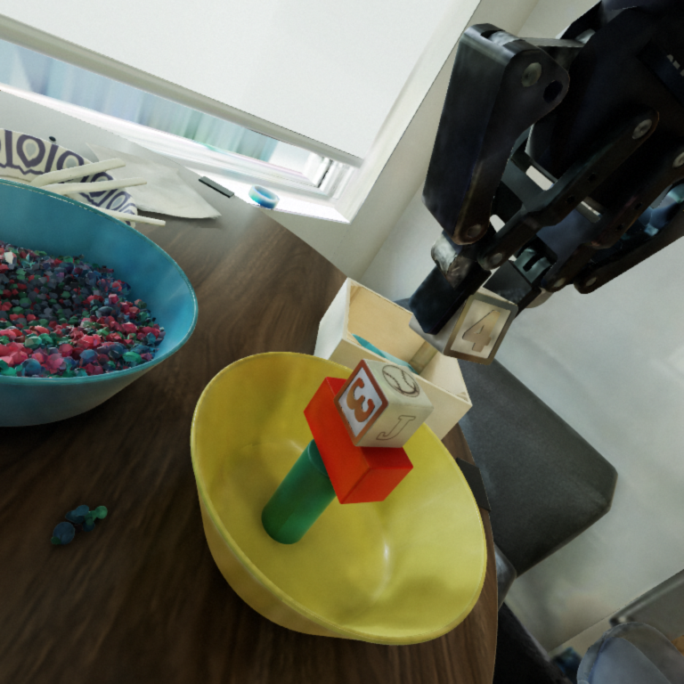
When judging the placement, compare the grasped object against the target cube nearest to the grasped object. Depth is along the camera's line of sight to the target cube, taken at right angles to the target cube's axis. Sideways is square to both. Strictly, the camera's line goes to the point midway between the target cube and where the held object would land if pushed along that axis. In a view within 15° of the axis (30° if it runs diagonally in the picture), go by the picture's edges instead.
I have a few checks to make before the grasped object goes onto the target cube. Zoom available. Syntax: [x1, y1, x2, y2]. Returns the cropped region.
[360, 270, 550, 460]
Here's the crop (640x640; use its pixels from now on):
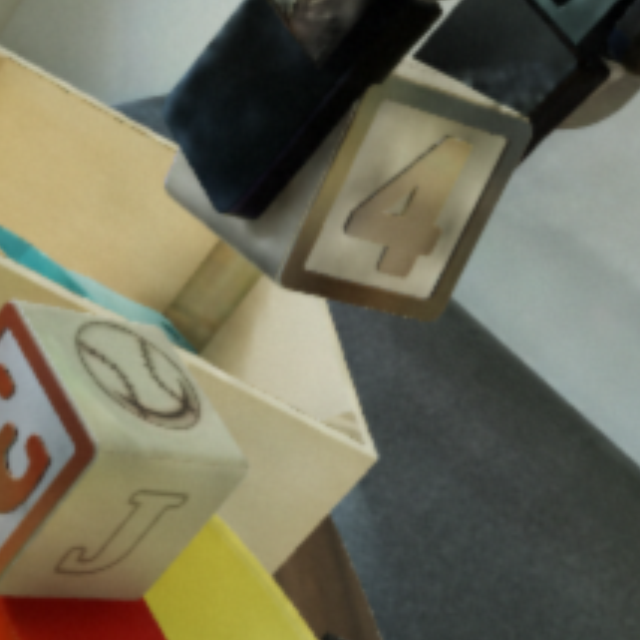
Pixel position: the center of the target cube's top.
(132, 380)
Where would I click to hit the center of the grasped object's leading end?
(293, 257)
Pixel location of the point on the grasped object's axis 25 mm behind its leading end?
(373, 93)
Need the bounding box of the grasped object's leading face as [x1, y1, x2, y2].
[157, 193, 436, 326]
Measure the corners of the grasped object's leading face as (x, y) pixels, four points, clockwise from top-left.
(157, 193), (308, 231), (436, 326), (274, 289)
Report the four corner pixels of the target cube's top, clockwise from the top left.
(8, 293), (160, 322), (257, 468), (98, 450)
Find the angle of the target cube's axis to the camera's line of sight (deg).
63 degrees
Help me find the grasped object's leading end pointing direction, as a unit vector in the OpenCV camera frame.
[-0.36, 0.88, 0.30]
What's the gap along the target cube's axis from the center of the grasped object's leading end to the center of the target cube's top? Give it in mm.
24.6 mm
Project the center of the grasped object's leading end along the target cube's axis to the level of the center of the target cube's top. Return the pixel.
(192, 380)
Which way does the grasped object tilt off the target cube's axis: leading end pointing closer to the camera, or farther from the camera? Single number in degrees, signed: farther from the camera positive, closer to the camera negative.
-7
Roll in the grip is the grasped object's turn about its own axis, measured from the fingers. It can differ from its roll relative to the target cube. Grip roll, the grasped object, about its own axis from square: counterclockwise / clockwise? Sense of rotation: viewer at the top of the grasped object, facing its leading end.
Clockwise
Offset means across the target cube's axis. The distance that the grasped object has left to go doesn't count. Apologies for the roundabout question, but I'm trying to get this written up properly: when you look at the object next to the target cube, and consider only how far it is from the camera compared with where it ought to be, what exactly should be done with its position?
Move it closer to the camera
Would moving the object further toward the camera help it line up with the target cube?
Yes
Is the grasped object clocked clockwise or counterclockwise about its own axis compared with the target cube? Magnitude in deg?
Clockwise, 7 degrees
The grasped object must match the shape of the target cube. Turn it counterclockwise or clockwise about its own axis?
Counterclockwise
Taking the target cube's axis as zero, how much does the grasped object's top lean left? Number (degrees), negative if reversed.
13
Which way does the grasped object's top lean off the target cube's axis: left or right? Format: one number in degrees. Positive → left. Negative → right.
13
